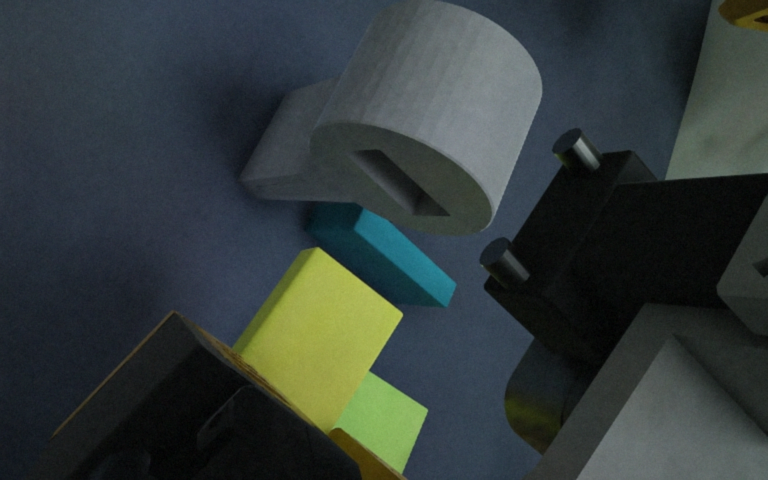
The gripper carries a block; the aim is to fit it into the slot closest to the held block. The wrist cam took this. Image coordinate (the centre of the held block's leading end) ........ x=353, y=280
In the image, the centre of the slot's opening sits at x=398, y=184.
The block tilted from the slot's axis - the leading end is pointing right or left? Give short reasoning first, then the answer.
Leading end at x=353, y=280
30 mm back along its center line: x=289, y=375
If it were straight, that would be at x=305, y=384
The difference has a component of 17.6 px left
At about 3.94 px/mm, that's 17.6 / 3.94 = 4.5 mm
Its back end leans asin(4.5 / 30) = 9° that way, so its leading end points right
Answer: right
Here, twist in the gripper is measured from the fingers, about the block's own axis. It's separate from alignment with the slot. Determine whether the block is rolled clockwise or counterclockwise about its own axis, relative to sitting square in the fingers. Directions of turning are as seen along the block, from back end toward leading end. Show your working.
Across its leading end, its midline runs from x=309, y=246 to x=395, y=313
Square in the fingers, that would run from x=312, y=245 to x=392, y=313
So it's rolled about 7° counterclockwise
Answer: counterclockwise
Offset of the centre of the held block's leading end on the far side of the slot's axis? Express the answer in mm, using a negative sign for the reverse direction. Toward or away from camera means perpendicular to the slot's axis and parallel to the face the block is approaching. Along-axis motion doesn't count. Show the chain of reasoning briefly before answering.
Leading end at x=353, y=280, slot at x=398, y=184
Gap along the axis ≈ 32.3 mm
Pushed straight in, it lands at x=399, y=181
Its miss has a component of 3.1 px to the near side
Scale that way ≈ 1.49 px/mm
Offset = 3.1 / 1.49 = 2.1 mm
Answer: -2.1
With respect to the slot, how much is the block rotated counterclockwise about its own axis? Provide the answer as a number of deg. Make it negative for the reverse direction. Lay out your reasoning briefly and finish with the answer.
Across its leading end, its midline runs from x=309, y=246 to x=395, y=313
Matched to the slot, that would run from x=318, y=246 to x=384, y=312
So it's rolled about 20° counterclockwise
Answer: 20
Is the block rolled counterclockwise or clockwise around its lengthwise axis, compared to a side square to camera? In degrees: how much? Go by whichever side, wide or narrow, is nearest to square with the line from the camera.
clockwise, 16°
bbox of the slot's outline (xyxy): [344, 149, 448, 216]
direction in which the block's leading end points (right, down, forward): [0.52, -0.78, 0.34]
